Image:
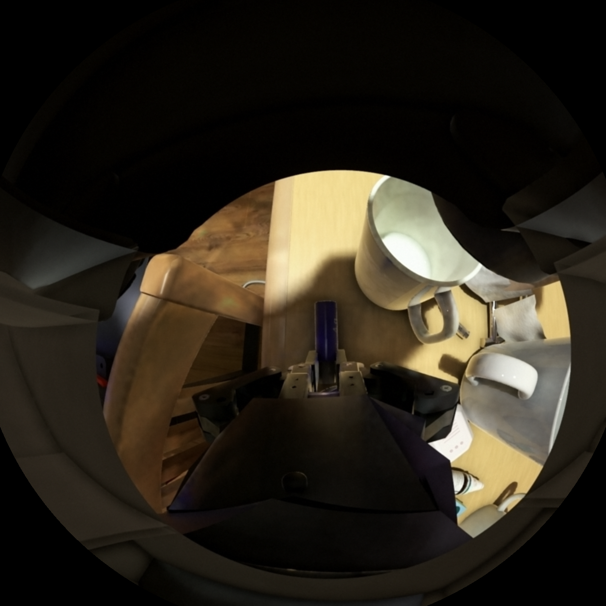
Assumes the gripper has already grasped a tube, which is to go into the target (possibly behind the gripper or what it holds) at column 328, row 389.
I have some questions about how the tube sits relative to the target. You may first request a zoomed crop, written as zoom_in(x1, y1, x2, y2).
zoom_in(240, 310, 350, 420)
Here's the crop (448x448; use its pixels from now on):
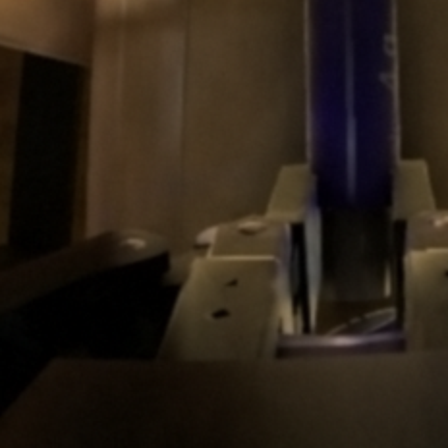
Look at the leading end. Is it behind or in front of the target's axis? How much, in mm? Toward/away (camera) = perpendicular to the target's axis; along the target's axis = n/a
6 mm in front
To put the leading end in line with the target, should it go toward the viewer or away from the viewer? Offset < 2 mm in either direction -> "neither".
Away
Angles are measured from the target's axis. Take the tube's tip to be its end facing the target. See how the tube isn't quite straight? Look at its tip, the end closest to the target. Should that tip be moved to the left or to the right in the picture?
Right
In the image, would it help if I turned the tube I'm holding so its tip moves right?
Yes
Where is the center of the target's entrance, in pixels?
(361, 325)
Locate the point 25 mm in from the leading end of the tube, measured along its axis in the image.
(354, 170)
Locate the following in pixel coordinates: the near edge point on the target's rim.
(364, 332)
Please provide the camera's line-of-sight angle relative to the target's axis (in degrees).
79
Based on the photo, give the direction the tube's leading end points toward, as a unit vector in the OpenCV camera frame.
[0.01, 0.98, -0.19]
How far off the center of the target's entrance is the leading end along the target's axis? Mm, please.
7 mm
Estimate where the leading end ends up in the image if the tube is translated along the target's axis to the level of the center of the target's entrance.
(369, 328)
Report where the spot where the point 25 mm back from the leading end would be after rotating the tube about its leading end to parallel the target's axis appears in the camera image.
(309, 179)
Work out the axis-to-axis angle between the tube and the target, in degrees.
21
